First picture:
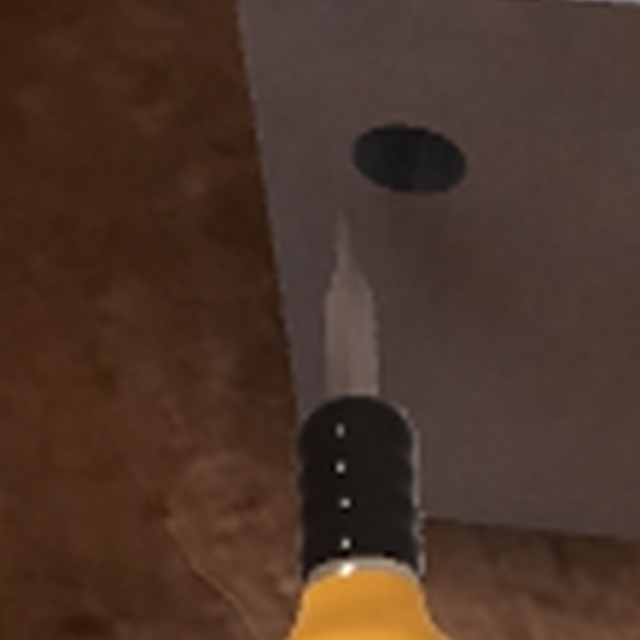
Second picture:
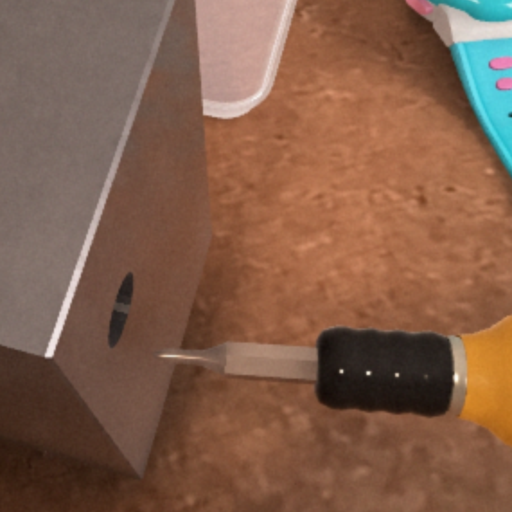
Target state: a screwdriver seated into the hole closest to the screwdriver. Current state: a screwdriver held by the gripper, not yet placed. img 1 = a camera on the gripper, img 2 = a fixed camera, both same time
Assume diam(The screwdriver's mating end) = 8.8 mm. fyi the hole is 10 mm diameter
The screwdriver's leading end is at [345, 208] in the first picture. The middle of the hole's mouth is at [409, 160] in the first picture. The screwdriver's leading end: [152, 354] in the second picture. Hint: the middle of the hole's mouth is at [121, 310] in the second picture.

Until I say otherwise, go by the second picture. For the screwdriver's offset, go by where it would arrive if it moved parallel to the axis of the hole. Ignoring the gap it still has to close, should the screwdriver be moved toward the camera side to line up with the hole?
No
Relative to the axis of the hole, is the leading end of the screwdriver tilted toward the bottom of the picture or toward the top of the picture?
Down
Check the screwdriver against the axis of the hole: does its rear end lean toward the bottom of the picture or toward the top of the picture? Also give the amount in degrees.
10.6 deg up
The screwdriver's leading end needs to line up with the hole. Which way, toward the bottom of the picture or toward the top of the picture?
Up
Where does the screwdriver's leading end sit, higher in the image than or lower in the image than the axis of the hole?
Lower
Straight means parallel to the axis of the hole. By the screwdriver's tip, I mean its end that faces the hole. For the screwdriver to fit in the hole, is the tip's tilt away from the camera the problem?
No
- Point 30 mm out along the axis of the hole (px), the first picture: [353, 470]
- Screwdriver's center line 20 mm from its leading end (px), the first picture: [354, 417]
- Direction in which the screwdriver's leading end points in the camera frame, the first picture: [-0.03, -0.94, 0.35]
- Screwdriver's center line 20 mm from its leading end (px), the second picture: [317, 366]
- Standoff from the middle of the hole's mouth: 5.6 mm
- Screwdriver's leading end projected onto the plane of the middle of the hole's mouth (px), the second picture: [110, 343]
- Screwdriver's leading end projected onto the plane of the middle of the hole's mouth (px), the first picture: [355, 152]
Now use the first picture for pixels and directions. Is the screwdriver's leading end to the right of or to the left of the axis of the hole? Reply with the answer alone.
Left
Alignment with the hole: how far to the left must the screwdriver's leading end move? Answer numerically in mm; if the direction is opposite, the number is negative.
-4.6
